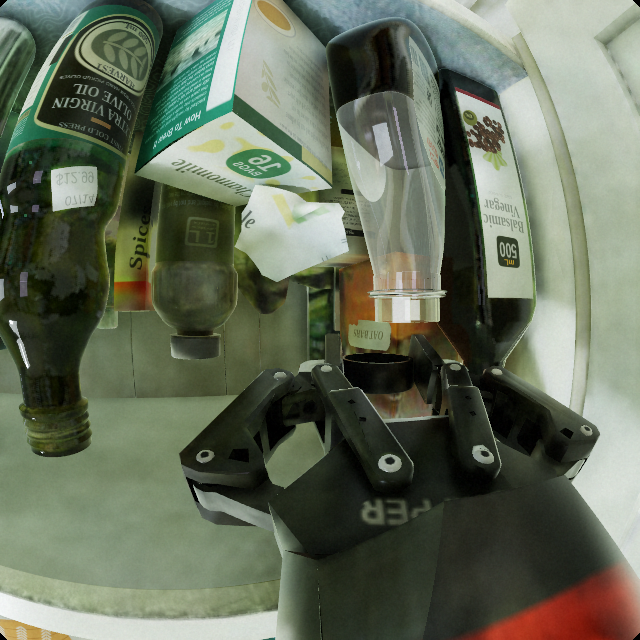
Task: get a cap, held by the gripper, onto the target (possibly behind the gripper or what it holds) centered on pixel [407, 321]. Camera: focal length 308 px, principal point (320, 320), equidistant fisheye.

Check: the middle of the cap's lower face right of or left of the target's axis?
left

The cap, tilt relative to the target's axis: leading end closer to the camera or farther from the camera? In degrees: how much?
1 degree closer
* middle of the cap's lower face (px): (377, 357)
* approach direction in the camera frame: [-0.01, -1.00, -0.02]
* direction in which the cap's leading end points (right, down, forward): [-0.01, -1.00, -0.03]
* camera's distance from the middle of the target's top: 15.9 cm

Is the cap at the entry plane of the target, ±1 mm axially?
no
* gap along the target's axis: 18.7 mm
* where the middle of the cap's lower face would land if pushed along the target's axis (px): (377, 321)
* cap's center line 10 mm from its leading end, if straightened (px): (376, 375)
